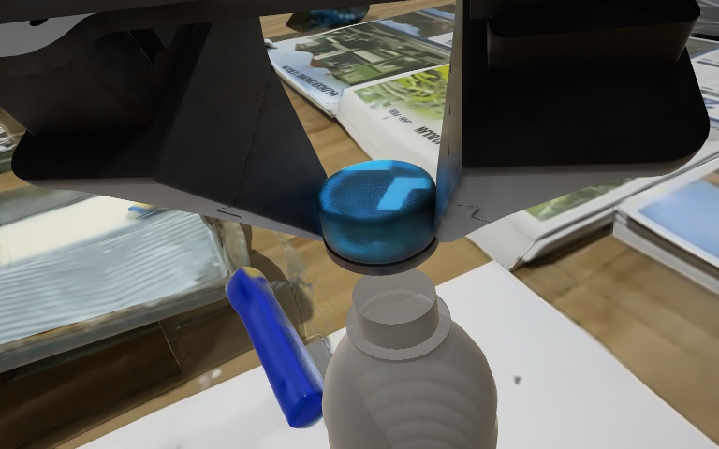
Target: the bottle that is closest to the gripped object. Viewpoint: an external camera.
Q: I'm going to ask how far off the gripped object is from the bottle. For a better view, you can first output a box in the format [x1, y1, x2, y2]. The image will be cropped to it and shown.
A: [310, 110, 580, 380]
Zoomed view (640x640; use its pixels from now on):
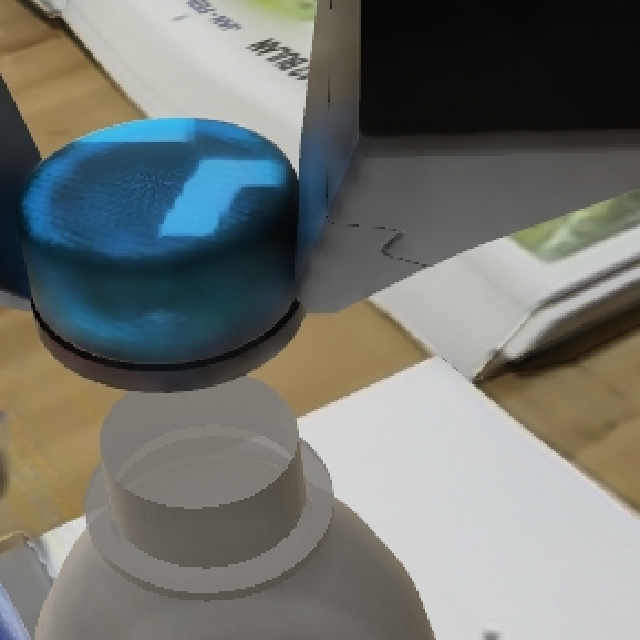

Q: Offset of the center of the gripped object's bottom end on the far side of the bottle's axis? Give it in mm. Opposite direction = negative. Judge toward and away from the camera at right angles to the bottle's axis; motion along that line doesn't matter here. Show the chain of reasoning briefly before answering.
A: Lower end at (169,299), bottle at (197,432)
Gap along the axis ≈ 24.2 mm
Pushed straight on, it lands at (185,447)
Its miss has a component of 13.2 px towards the camera
Scale that way ≈ 5.47 px/mm
Offset = 13.2 / 5.47 = 2.4 mm
So: -2.4
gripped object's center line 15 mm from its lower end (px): (157,191)
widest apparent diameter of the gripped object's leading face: 274 px
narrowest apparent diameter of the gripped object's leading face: 170 px
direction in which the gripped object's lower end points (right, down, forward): [0.12, 0.80, 0.59]
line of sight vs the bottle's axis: 46°
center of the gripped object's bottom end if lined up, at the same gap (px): (183,285)
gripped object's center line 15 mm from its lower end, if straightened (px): (157,190)
